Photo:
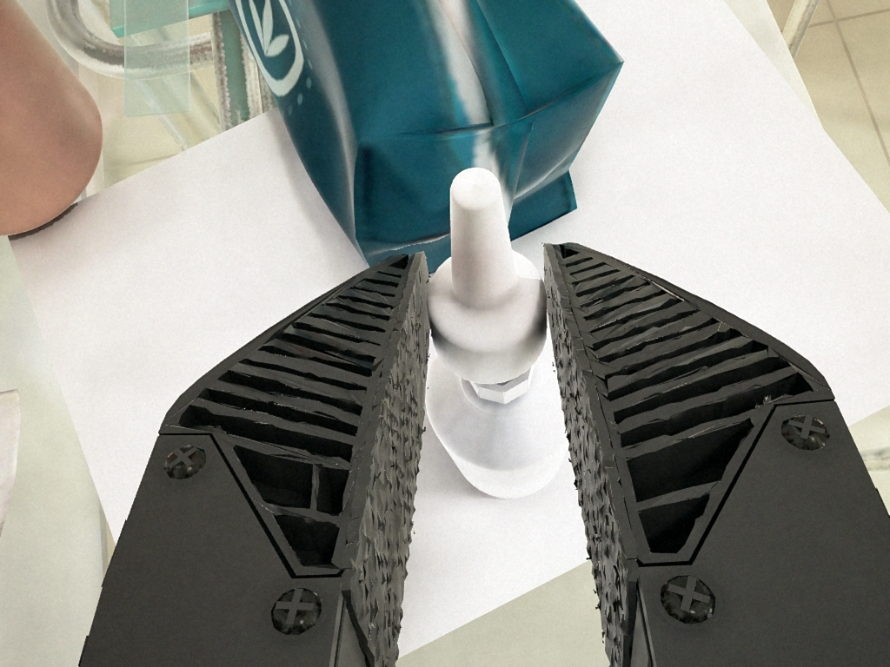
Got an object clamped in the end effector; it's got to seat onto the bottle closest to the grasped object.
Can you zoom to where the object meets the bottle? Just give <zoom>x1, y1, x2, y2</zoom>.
<zoom>250, 120, 660, 530</zoom>
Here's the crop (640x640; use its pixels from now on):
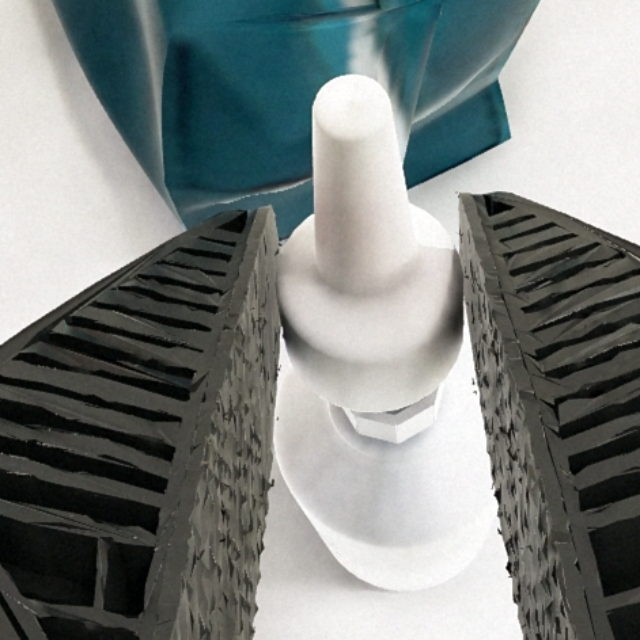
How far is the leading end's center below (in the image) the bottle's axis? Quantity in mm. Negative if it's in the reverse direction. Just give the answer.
+2.5
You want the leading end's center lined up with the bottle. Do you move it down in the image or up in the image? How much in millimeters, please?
Up, 2.5 mm
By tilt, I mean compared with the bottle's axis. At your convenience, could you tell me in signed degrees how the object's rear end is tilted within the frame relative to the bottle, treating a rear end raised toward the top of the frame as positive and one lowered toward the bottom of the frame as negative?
+9.3°
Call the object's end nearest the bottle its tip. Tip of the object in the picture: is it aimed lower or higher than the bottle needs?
lower
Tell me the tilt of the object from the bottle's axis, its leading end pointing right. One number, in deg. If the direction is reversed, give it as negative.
0.0
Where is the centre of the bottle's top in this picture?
x=388, y=371
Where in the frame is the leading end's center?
x=374, y=333
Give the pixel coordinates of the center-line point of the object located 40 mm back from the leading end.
x=352, y=117
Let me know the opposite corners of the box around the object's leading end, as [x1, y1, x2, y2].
[286, 256, 463, 416]
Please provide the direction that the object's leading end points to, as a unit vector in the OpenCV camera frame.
[0.09, 0.43, 0.90]
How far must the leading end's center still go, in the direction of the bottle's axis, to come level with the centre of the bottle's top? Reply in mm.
Hard to tell when looking along the axis: roughly 11 to 28 mm. A look from the side would help.
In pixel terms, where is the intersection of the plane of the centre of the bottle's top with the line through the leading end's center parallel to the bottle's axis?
x=382, y=389
